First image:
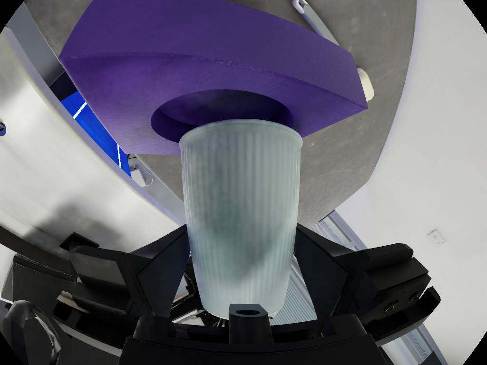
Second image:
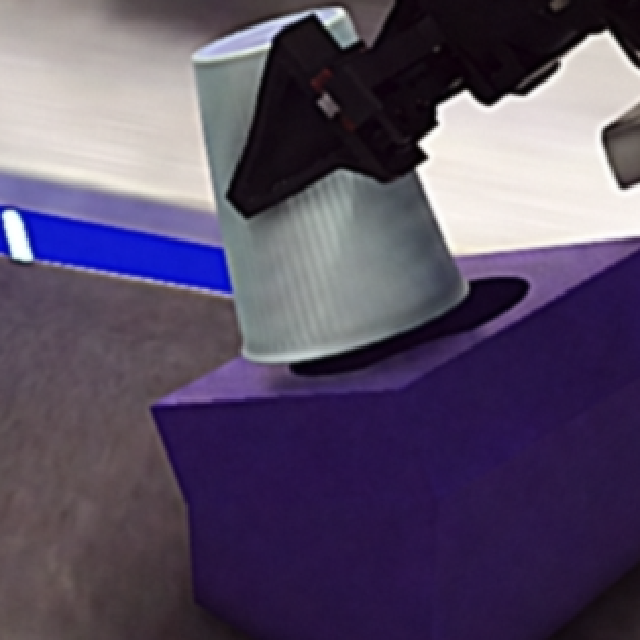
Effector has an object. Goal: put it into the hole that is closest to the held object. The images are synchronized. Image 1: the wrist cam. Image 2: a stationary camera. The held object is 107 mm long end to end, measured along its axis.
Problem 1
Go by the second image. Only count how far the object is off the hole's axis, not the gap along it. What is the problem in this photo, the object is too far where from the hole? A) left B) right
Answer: A
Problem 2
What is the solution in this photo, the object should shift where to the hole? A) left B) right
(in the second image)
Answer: B
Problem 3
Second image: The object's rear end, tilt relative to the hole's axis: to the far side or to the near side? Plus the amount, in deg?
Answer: near side, 1 degree
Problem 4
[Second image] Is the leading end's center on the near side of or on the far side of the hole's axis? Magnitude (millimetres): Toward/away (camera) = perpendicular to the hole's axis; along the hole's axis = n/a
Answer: near side, 3.2 mm
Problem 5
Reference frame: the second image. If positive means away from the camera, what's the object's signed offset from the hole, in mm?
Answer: -3.2 mm
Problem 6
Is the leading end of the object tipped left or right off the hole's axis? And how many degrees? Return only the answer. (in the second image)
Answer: left, 3 degrees
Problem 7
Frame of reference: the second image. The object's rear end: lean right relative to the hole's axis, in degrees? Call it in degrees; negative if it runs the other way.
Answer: 3
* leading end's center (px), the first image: [240, 145]
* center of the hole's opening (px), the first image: [221, 128]
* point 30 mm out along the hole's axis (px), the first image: [221, 175]
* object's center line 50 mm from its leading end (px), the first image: [241, 220]
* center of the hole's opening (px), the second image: [409, 325]
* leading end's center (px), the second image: [357, 322]
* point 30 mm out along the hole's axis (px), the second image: [381, 246]
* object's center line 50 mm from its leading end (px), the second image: [316, 188]
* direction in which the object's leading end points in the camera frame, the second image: [0.29, 0.92, 0.27]
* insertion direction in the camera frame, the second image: [0.34, 0.91, 0.25]
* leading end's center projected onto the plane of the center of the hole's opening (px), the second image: [364, 343]
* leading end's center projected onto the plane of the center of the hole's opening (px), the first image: [239, 134]
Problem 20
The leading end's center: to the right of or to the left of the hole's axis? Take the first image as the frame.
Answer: right
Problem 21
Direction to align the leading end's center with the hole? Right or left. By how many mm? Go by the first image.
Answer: left, 12.0 mm
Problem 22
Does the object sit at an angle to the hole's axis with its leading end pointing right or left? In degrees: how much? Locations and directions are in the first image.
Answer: right, 1 degree
